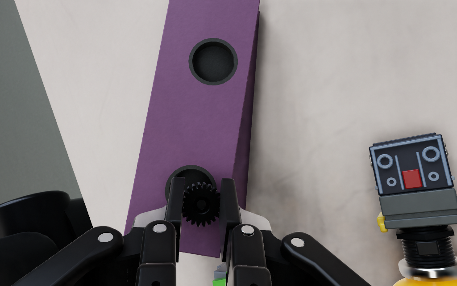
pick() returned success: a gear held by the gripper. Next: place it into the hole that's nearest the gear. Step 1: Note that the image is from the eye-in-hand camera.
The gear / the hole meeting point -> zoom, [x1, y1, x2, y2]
[150, 150, 280, 280]
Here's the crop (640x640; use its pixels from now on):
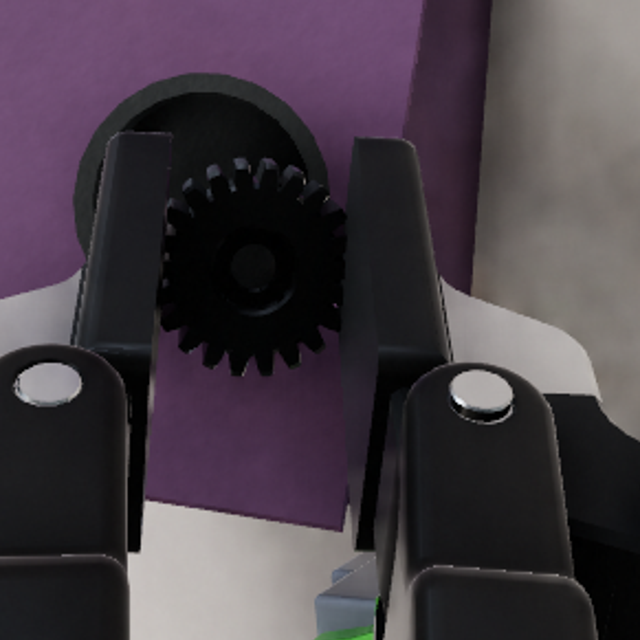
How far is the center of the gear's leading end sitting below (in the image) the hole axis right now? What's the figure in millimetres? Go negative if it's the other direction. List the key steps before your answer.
Leading end at [250, 257], hole at [202, 200]
Gap along the axis ≈ 6.4 mm
Pushed straight in, it lands at [254, 254]
Its miss has a component of 53.6 px down in the image
Scale that way ≈ 8.95 px/mm
Offset = 53.6 / 8.95 = 6.0 mm
Final answer: 6.0
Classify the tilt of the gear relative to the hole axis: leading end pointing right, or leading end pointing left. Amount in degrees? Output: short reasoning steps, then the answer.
Leading end at [250, 257]
10 mm back along its center line: [254, 268]
If it were straight, that would be at [244, 261]
The difference has a component of 9.6 px right
At about 9.71 px/mm, that's 9.6 / 9.71 = 1.0 mm
Its rear end leans asin(1.0 / 10) = 6° that way, so its leading end points left
Final answer: left, 6 degrees
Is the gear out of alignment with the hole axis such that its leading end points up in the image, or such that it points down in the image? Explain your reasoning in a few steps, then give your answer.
Leading end at [250, 257]
10 mm back along its center line: [254, 268]
If it were straight, that would be at [244, 261]
The difference has a component of 6.4 px down in the image
At about 9.84 px/mm, that's 6.4 / 9.84 = 0.7 mm
Its rear end leans asin(0.7 / 10) = 4° that way, so its leading end points up in the image
Final answer: up
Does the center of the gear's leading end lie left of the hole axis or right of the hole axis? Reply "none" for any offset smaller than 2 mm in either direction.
right
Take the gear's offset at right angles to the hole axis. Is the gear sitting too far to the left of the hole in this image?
No
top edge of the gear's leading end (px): [252, 156]
